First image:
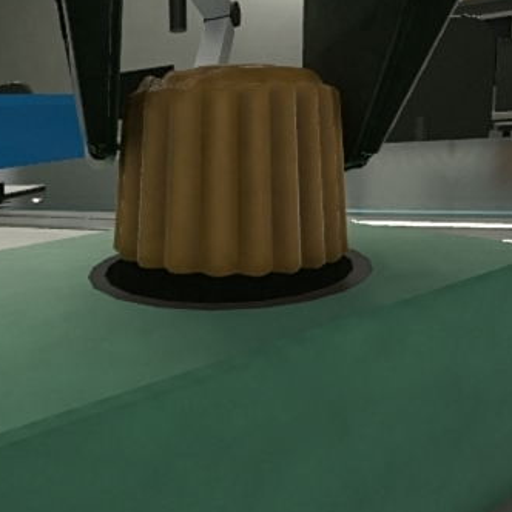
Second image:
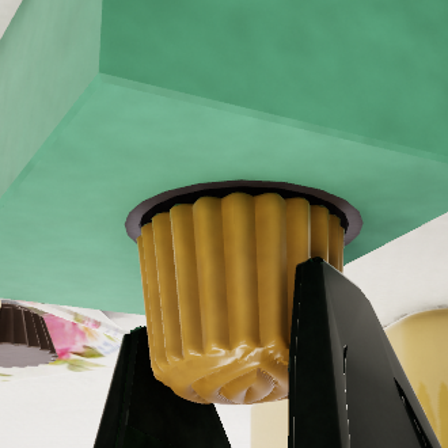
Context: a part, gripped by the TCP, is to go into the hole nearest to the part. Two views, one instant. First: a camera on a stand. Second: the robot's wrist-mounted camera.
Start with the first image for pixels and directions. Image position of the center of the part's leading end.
[226, 246]
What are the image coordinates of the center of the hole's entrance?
[224, 263]
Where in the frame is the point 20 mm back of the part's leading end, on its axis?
[228, 86]
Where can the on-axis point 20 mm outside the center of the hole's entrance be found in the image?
[217, 100]
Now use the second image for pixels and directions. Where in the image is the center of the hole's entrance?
[244, 229]
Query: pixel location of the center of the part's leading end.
[241, 235]
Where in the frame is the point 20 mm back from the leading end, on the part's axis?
[247, 378]
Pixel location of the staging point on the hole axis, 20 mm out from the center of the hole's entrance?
[244, 370]
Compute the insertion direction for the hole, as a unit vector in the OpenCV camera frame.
[-0.03, -0.94, 0.34]
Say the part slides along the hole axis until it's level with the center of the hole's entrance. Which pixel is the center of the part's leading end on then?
[241, 223]
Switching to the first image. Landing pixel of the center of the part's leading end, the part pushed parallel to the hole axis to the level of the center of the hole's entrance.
[227, 259]
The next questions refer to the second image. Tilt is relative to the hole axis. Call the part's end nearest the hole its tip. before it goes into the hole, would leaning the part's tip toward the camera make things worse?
no
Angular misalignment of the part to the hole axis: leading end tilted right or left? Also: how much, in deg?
left, 2 degrees
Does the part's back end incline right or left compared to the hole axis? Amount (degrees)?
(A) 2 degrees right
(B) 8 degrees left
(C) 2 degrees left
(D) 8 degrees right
A
